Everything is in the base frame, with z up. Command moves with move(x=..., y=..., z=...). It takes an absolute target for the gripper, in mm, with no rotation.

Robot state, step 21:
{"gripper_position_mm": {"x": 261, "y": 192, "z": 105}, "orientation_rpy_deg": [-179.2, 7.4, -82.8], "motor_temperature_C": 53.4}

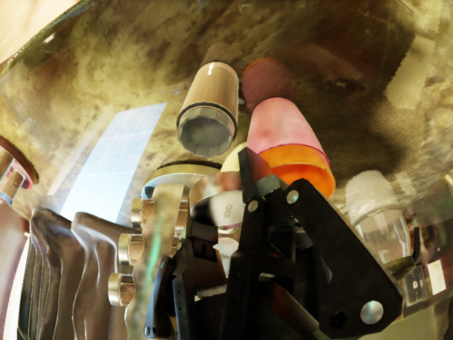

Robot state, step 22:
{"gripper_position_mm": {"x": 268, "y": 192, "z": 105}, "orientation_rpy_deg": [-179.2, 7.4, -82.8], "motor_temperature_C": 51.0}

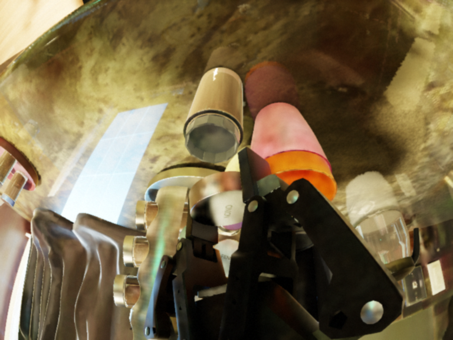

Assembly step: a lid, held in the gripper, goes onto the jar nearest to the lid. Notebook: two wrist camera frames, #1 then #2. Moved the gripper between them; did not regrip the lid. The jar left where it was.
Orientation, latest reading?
[-179.2, 7.4, -82.8]
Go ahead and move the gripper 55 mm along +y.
move(x=268, y=247, z=105)
